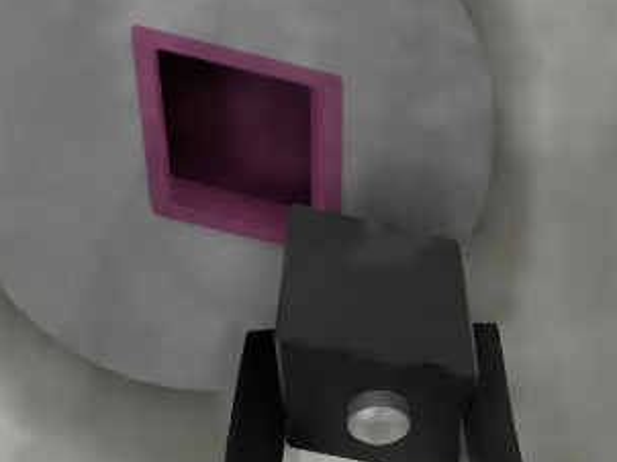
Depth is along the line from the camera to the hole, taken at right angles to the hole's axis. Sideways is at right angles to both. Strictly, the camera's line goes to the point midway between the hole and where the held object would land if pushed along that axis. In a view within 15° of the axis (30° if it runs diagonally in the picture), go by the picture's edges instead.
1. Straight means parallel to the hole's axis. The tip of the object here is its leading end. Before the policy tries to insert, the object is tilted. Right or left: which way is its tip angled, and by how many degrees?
Right, 19.0 degrees

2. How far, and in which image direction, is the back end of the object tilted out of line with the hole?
19.0° to the left

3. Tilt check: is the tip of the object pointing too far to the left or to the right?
right

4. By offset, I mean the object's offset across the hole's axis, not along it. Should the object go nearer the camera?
Yes

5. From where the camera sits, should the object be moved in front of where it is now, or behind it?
in front

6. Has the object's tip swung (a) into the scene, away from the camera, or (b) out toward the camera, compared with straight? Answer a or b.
b

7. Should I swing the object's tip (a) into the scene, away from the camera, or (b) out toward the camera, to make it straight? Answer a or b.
a

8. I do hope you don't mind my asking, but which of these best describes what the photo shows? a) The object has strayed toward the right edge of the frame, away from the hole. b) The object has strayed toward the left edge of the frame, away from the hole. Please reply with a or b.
a

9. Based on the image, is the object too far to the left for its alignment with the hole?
No
